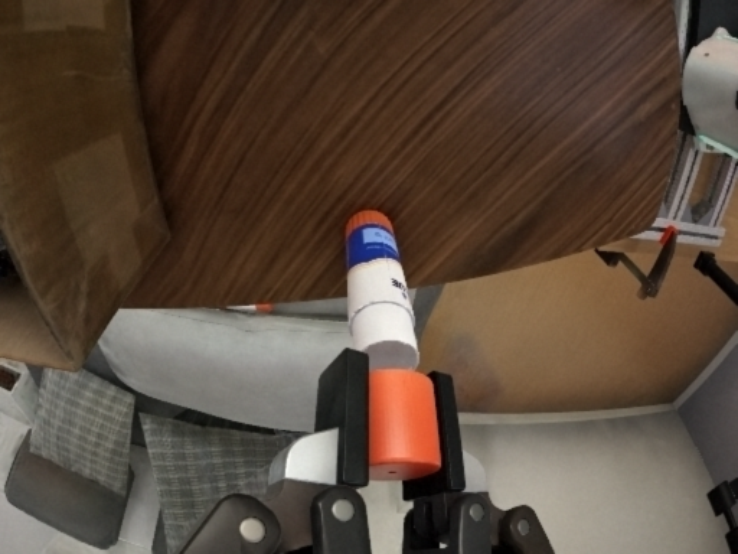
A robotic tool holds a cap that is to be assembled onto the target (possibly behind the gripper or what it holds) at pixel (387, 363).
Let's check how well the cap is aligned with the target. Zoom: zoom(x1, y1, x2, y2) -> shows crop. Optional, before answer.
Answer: zoom(270, 250, 500, 480)
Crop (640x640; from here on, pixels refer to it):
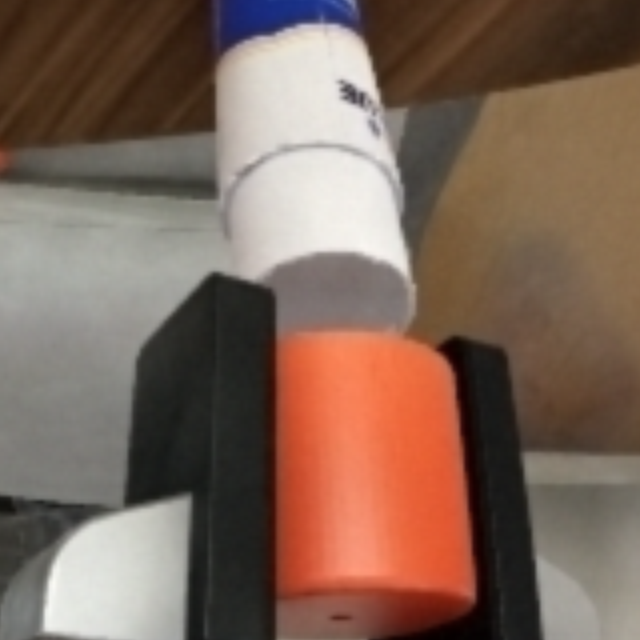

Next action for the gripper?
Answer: Swing the cap's back end 4.0 degrees to the right and 10.9 degrees toward the viewer, pivoting on its leading end. Shift the cap 0.6 mm to the right and 7.7 mm away from the viewer. Then guide it straight on.

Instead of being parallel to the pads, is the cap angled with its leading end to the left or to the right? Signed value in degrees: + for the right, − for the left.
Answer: -0.9
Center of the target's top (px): [326, 314]
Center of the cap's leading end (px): [331, 387]
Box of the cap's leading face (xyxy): [208, 329, 453, 434]
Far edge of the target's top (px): [333, 369]
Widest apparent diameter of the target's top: 182 px
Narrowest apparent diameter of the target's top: 117 px
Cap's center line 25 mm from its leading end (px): [341, 610]
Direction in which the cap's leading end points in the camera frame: [-0.02, -0.72, 0.69]
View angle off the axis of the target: 49.5 degrees
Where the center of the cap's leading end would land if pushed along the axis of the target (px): [316, 274]
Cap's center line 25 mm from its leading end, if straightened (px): [357, 594]
